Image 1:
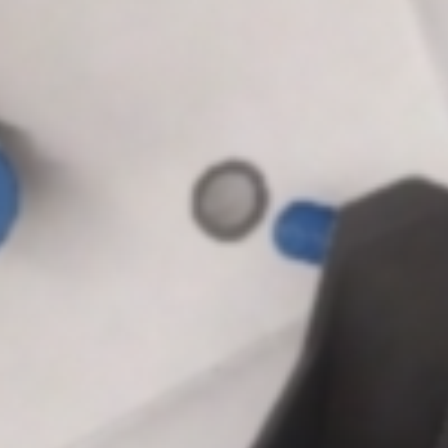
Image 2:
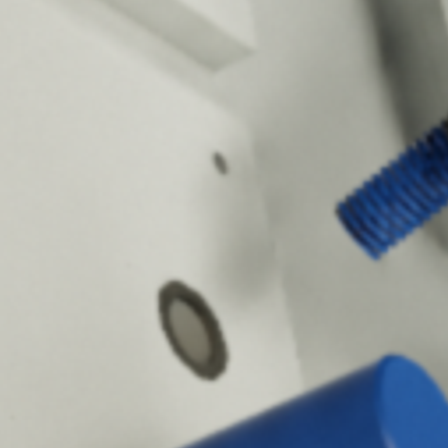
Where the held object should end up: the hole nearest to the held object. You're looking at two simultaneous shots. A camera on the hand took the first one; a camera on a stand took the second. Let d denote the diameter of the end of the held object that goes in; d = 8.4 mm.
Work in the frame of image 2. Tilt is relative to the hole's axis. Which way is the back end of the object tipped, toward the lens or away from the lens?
Away from the lens
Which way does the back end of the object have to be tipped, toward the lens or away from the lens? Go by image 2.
Toward the lens
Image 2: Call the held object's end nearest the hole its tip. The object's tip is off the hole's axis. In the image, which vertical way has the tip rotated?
Down
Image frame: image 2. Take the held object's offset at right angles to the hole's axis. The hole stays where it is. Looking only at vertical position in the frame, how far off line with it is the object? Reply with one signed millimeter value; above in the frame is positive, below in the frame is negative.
+2.5 mm
